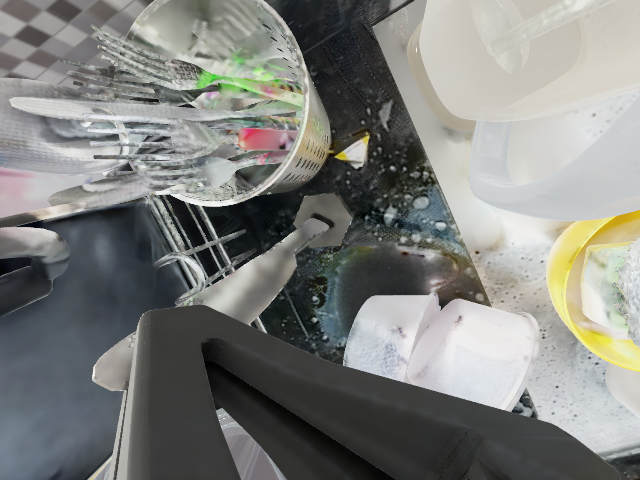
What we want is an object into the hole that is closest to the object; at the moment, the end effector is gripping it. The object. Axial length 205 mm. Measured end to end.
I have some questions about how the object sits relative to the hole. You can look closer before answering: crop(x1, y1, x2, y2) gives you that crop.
crop(280, 160, 380, 260)
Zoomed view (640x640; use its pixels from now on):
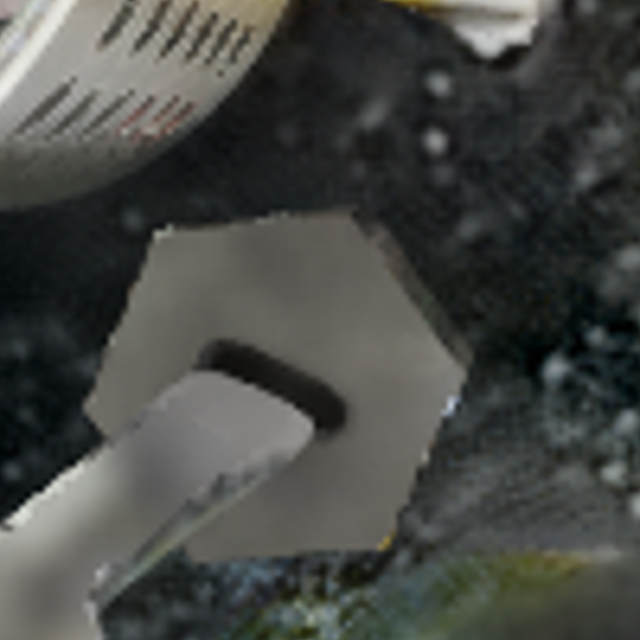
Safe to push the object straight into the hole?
Yes. It's lined up and straight, so slide it straight in.
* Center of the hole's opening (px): [270, 392]
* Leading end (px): [260, 398]
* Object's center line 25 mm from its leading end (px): [228, 426]
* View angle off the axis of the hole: 11°
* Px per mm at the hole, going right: 6.8
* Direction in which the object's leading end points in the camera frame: [0.16, -0.20, 0.97]
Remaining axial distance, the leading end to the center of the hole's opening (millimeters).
Unclear from nearly end-on: about 13 to 40 mm. A look from the side would settle it.
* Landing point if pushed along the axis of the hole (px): [279, 382]
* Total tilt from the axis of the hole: 1°
